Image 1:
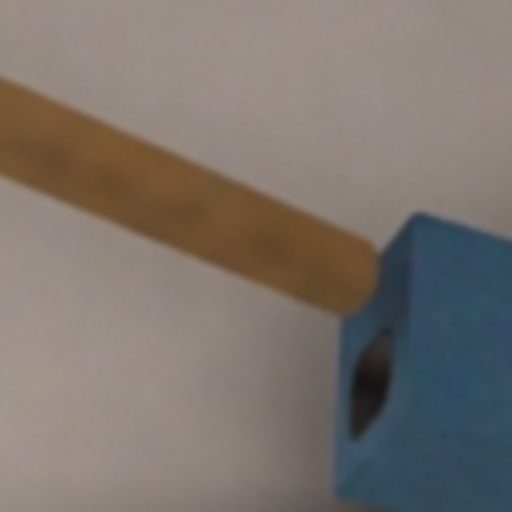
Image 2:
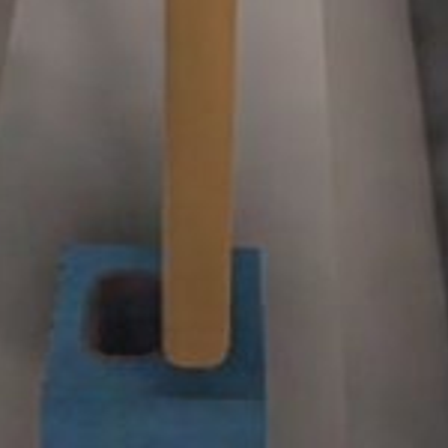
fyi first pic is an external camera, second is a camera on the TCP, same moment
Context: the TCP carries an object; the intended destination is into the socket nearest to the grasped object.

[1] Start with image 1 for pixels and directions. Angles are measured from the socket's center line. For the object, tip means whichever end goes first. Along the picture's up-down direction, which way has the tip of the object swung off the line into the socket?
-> Downward
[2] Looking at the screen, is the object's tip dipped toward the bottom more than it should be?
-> Yes
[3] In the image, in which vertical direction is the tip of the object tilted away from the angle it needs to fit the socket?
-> Down
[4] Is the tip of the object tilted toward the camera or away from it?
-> away
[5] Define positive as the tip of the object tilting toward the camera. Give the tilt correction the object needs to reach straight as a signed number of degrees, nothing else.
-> 7.0
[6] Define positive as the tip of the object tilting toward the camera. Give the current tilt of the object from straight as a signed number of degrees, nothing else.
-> -7.0
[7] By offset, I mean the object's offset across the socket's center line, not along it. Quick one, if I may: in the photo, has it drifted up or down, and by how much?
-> Up, 9.2 mm
